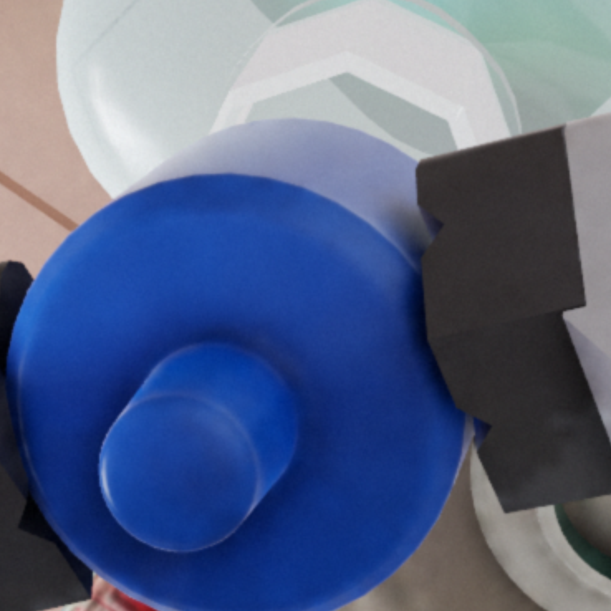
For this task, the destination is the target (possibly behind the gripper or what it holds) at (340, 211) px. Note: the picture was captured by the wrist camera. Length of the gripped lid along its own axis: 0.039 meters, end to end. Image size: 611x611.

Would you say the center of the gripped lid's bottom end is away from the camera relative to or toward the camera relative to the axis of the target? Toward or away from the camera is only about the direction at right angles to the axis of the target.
Away
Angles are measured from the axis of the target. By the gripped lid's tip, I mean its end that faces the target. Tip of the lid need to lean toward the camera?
Yes
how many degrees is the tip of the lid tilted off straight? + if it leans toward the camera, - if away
-3°
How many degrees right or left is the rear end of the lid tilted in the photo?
5° left.
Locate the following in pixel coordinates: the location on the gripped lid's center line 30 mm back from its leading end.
(204,437)
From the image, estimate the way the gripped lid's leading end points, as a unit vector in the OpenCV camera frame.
[0.19, -0.19, 0.96]
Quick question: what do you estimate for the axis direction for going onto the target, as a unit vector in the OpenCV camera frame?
[0.13, -0.27, 0.95]
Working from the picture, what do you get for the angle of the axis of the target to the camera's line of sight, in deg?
17°
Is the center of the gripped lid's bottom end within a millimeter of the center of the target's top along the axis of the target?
No
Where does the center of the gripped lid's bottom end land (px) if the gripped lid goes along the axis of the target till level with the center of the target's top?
(308,289)
